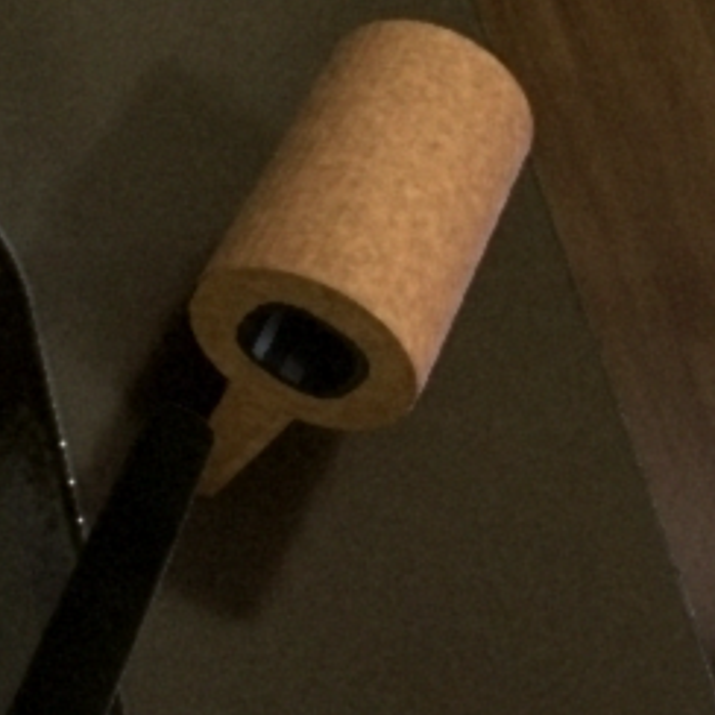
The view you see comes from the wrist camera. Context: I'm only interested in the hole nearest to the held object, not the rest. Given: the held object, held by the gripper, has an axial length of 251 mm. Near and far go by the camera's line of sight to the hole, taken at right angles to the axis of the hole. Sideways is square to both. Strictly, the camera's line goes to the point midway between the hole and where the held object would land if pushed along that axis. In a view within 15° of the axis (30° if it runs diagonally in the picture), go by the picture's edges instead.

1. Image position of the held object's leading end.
(179, 429)

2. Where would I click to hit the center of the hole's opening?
(302, 352)

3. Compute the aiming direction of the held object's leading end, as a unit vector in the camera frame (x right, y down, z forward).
[0.10, -0.48, 0.87]

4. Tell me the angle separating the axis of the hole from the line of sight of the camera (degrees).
57

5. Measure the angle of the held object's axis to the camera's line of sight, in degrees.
40

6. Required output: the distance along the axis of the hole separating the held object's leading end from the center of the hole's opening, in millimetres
18.2

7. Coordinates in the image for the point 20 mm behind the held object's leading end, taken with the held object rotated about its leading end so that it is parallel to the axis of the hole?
(90, 590)

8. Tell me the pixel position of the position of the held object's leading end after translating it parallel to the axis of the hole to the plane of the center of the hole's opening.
(249, 303)

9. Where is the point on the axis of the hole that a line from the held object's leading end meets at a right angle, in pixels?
(236, 479)

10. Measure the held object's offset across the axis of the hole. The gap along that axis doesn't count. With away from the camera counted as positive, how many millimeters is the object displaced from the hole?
-4.0 mm

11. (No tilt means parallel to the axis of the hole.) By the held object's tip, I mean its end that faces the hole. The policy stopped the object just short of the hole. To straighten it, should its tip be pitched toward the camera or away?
Its tip should be pitched toward the camera.

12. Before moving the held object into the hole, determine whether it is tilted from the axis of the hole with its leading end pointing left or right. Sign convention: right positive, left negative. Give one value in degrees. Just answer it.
-4

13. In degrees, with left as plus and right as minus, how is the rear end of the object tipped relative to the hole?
-4°
